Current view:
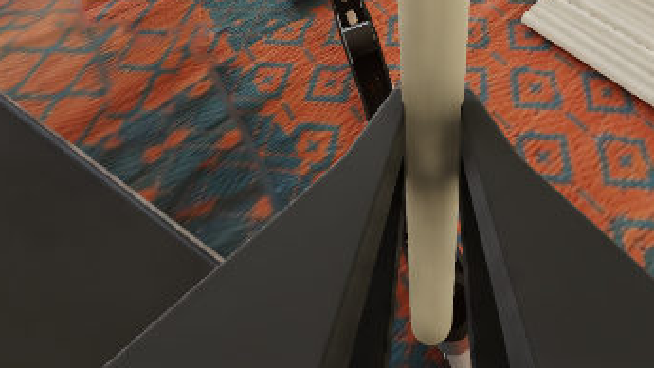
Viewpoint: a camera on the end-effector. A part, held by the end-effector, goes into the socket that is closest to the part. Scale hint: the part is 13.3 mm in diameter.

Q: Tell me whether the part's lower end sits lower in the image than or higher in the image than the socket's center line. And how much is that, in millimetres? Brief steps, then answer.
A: Leading end at [431, 320], socket at [450, 304]
Gap along the axis ≈ 2.9 mm
Pushed straight in, it lands at [432, 321]
Its miss has a component of 16.9 px toward the bottom of the picture
Scale that way ≈ 3.77 px/mm
Offset = 16.9 / 3.77 = 4.5 mm
Final answer: lower, 4.5 mm
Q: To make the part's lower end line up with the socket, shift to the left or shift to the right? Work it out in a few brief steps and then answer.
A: Leading end at [431, 320], socket at [450, 304]
Gap along the axis ≈ 2.9 mm
Pushed straight in, it lands at [432, 321]
Its miss has a component of 18.0 px to the left
Scale that way ≈ 2.97 px/mm
Offset = 18.0 / 2.97 = 6.1 mm
Final answer: right
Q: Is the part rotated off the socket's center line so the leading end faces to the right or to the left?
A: left
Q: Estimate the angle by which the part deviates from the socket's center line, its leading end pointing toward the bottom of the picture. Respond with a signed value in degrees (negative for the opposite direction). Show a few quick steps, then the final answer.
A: Leading end at [431, 320]
50 mm back along its center line: [432, 233]
If it were straight, that would be at [416, 281]
The difference has a component of 49.8 px toward the top of the picture
At about 4.47 px/mm, that's 49.8 / 4.47 = 11.1 mm
Its rear end leans asin(11.1 / 50) = 13° that way, so its leading end points toward the bottom of the picture
Final answer: +13
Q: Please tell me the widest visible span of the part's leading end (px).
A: 49 px
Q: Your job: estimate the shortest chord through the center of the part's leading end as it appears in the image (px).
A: 40 px
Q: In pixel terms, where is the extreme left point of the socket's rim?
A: [430, 304]
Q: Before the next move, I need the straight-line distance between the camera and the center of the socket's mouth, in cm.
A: 19.1 cm
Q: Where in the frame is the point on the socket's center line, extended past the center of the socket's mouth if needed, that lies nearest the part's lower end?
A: [449, 302]
